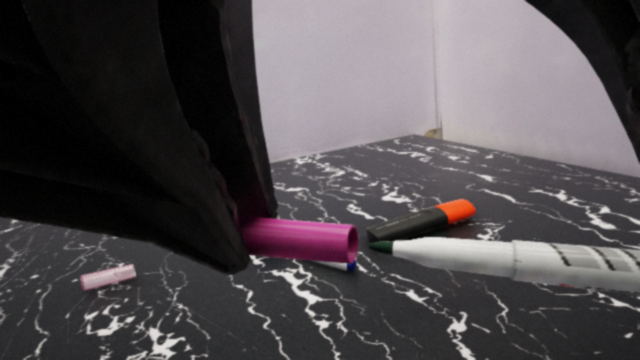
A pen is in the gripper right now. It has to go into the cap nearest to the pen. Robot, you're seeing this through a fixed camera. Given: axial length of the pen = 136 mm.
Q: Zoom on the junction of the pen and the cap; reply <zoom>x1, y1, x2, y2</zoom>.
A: <zoom>310, 140, 490, 320</zoom>
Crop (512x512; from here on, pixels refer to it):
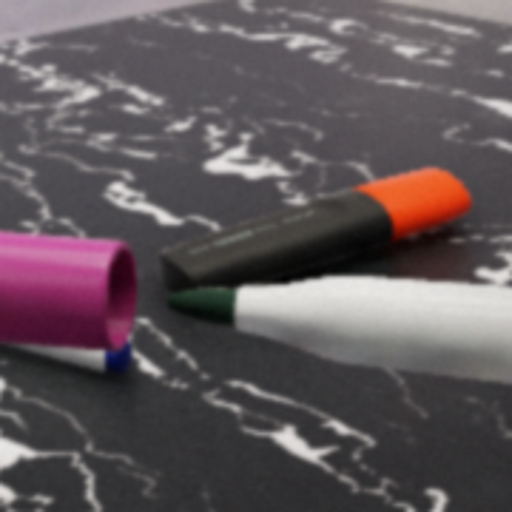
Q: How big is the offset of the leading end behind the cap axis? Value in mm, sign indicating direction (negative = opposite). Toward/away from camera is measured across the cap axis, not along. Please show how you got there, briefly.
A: Leading end at [167, 301], cap at [121, 296]
Gap along the axis ≈ 4.6 mm
Pushed straight in, it lands at [121, 297]
Its miss has a component of 0.4 px away from the viewer
Scale that way ≈ 2.99 px/mm
Offset = 0.4 / 2.99 = 0.1 mm
Final answer: +0.1
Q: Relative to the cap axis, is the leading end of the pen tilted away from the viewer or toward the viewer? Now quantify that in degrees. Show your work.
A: If it were straight, the pen would be seen about 75° from end-on
It's seen about 79° from end-on
Its back end leans 79 - 75 = 4° away from the viewer, so its leading end points toward the viewer
Final answer: toward, 4°
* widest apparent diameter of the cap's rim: 95 px
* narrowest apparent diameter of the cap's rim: 28 px
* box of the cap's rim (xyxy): [106, 249, 135, 344]
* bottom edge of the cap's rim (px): [118, 344]
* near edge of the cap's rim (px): [107, 295]
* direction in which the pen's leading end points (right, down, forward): [-0.95, -0.05, 0.31]
